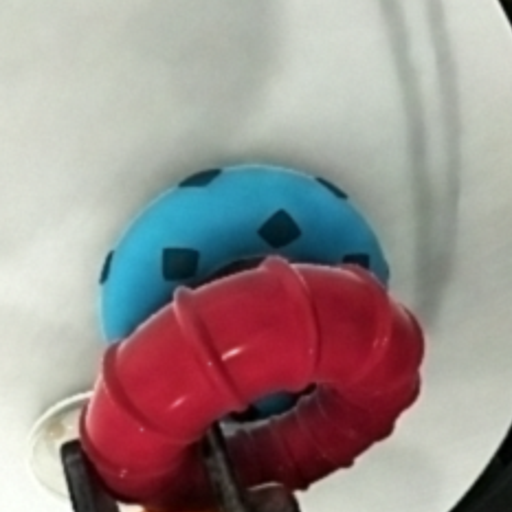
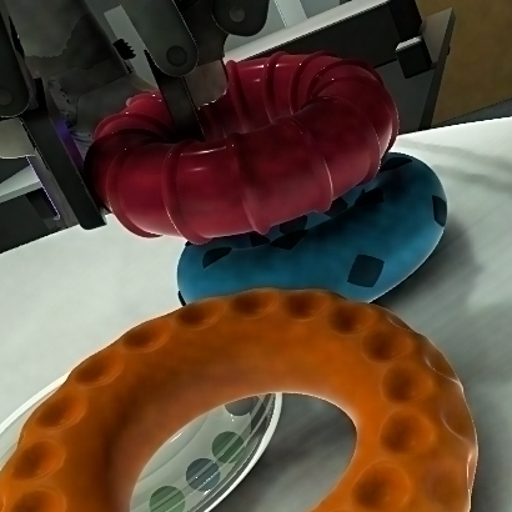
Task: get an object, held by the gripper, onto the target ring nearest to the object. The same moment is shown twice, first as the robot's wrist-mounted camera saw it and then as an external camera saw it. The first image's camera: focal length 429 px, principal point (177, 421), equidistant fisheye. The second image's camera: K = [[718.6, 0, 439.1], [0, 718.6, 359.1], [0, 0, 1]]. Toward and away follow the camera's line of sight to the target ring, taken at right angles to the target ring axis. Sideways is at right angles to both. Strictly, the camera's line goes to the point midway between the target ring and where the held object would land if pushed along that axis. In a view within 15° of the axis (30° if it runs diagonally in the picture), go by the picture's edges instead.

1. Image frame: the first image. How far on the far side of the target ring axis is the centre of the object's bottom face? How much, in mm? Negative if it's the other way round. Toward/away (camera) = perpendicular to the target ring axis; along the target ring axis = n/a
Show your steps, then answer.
The first image: leading end at (244, 375), target ring at (261, 338)
The second image: leading end at (259, 178), target ring at (295, 198)
Let g be the gap along the axis, d the offset away from the first image's camera, and s the offset to the right in the first image
s ≈ -8.3 mm
In the first image it looks 8.0 mm out along the axis: 0.66 g + 0.75 d + 0.04 s = 8.0
In the second image it looks 10.0 mm out along the axis: 0.97 g - 0.25 d + 0.06 s = 10.0
Solving: g = 11.2 mm, d = 1.3 mm
Answer: 1.3
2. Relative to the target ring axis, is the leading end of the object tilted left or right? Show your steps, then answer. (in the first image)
Leading end at (244, 375)
20 mm back along its center line: (268, 433)
If it were straight, that would be at (260, 428)
The difference has a component of 6.0 px right
At about 3.79 px/mm, that's 6.0 / 3.79 = 1.6 mm
Its tail end leans asin(1.6 / 20) = 5° that way, so its leading end points left
Answer: Left
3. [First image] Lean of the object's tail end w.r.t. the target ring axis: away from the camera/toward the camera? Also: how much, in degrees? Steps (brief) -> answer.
Leading end at (244, 375)
20 mm back along its center line: (268, 433)
If it were straight, that would be at (260, 428)
The difference has a component of 8.7 px away from the camera
At about 2.28 px/mm, that's 8.7 / 2.28 = 3.8 mm
Its tail end leans asin(3.8 / 20) = 11° that way, so its leading end points toward the camera
Answer: Away, 11 degrees
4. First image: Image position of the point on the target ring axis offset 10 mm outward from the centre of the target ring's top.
(269, 360)
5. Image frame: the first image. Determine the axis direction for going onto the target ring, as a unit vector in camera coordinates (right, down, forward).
[-0.10, -0.75, 0.65]
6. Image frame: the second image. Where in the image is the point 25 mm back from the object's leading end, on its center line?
(233, 103)
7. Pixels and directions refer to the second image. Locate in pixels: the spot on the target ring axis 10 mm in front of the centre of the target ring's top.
(282, 170)
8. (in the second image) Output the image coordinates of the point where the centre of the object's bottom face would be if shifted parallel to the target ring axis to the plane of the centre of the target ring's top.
(274, 209)
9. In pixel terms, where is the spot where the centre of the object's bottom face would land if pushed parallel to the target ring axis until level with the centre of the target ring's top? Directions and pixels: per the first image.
(236, 350)
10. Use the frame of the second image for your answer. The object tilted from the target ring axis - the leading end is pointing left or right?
Left
